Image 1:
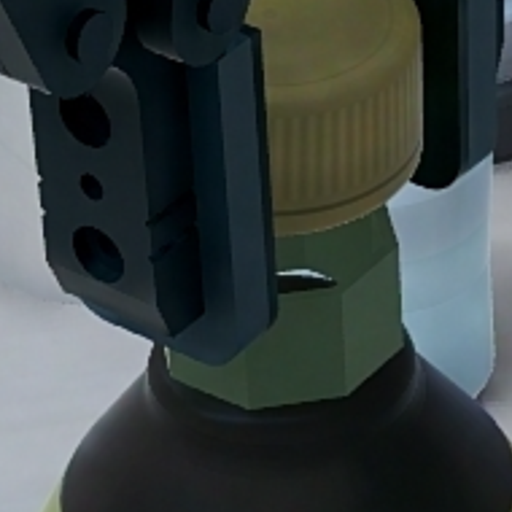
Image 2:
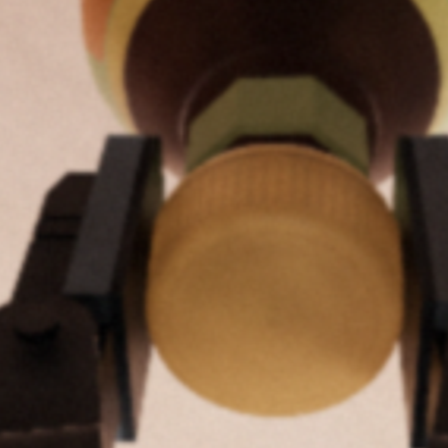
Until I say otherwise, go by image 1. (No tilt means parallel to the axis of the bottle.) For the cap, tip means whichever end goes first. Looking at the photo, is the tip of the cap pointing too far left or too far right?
It's pointing too far left.
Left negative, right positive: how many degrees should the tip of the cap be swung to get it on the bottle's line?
3.8°
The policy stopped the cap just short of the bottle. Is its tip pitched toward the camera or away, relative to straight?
Its tip is pitched away from the camera.
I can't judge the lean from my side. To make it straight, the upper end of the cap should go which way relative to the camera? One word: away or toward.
away
